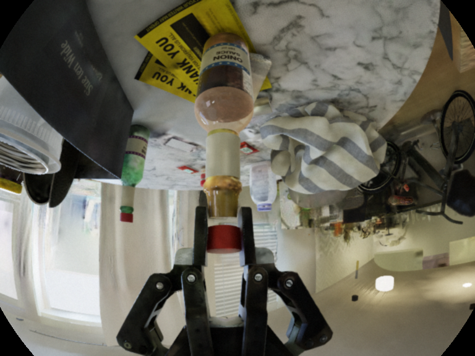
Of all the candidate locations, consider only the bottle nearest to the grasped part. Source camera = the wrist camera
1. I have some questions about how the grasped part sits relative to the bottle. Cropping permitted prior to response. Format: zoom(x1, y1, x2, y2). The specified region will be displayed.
zoom(190, 170, 290, 270)
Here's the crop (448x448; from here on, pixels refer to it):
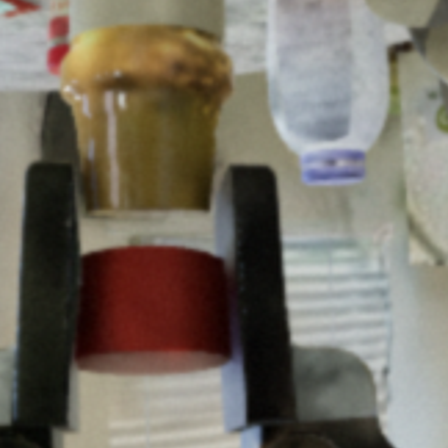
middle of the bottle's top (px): [148, 213]
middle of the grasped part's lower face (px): [146, 268]
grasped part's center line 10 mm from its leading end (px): [148, 333]
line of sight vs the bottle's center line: 86 deg
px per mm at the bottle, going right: 6.8
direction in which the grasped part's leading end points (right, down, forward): [-0.05, -0.85, 0.52]

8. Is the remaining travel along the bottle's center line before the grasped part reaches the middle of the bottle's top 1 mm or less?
no
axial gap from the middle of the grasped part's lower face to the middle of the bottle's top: 0.0080 m
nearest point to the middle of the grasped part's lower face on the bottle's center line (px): [148, 267]
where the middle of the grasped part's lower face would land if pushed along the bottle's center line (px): [146, 214]

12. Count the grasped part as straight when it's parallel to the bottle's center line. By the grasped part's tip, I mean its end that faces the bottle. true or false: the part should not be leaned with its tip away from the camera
true

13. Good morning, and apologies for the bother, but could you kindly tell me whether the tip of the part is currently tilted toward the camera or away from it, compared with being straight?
Away

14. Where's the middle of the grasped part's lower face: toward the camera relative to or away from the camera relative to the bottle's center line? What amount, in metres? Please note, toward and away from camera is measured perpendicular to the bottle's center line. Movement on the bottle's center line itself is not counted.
Unclear from this view: probably between 0.0120 m toward and 0.0100 m away. I'd look again from closer, or from another side.
